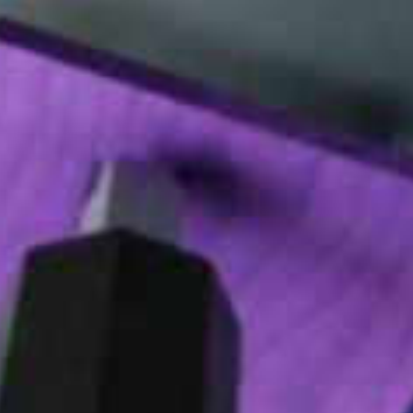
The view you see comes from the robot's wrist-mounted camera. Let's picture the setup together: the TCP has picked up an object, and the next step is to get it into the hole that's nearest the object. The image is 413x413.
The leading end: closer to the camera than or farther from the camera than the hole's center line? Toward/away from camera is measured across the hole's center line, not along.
closer
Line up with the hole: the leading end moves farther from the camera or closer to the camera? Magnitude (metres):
0.0074 m farther
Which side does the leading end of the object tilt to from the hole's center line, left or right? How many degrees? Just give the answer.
6.0 degrees left
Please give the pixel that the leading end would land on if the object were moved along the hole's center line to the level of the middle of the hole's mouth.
x=139, y=165
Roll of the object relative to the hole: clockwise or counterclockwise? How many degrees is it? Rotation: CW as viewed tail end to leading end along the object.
7.9 degrees clockwise
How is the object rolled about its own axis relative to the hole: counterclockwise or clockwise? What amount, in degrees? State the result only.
7.9 degrees clockwise
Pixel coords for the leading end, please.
x=134, y=181
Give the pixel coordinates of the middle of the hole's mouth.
x=128, y=210
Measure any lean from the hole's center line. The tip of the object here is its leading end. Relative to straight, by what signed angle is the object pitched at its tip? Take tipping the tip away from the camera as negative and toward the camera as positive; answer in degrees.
+6.1°
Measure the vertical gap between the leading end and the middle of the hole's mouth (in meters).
0.0039
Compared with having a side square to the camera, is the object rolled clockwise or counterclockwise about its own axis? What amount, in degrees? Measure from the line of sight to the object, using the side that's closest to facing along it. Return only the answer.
18.6 degrees clockwise
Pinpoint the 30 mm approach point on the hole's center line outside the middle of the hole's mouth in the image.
x=86, y=353
